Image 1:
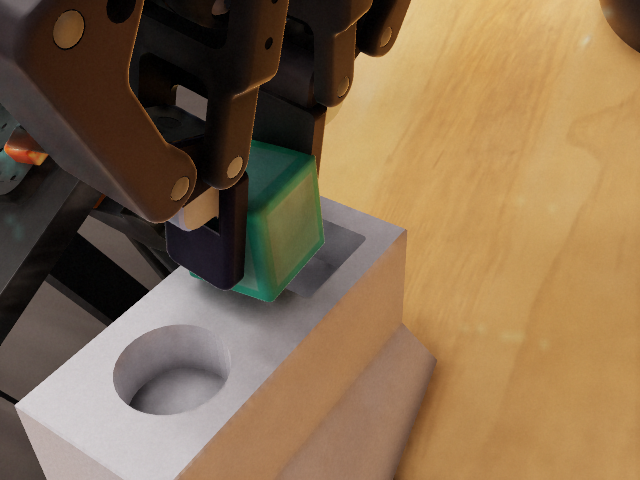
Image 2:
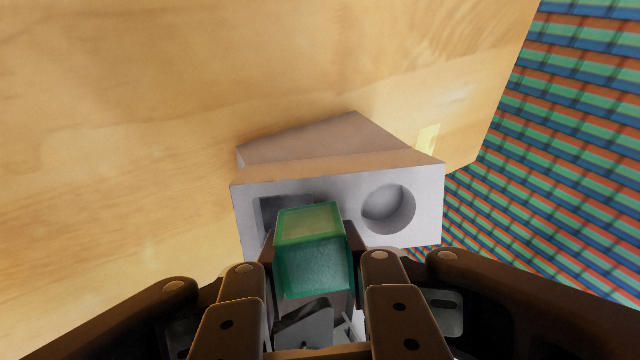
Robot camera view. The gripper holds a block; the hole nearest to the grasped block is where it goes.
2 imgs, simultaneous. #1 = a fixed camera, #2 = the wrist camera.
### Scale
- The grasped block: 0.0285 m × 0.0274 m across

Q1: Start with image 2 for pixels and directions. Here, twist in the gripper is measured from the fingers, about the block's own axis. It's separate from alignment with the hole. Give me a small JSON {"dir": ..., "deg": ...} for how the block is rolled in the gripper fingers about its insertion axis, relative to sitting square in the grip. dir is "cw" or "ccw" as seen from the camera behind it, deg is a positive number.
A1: {"dir": "ccw", "deg": 5}
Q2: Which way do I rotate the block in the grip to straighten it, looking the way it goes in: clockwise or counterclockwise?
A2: clockwise
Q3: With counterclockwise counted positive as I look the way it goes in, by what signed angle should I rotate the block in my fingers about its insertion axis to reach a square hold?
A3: -5°
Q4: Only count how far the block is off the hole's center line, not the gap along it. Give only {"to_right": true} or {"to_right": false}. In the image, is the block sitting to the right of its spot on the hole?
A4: {"to_right": true}
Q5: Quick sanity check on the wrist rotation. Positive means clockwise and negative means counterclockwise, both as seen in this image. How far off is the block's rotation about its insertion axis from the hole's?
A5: -4°
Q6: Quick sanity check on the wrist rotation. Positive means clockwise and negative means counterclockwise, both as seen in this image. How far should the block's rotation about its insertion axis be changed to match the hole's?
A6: 4°
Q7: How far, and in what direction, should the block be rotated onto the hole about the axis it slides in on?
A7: 4 degrees clockwise
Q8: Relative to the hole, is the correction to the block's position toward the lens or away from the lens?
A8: Toward the lens
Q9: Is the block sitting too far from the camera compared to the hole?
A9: Yes
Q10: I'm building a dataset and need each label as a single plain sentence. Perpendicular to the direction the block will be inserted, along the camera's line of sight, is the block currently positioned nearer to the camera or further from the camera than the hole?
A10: It is positioned further from the camera.
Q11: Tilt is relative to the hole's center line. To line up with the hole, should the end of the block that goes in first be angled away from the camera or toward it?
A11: away
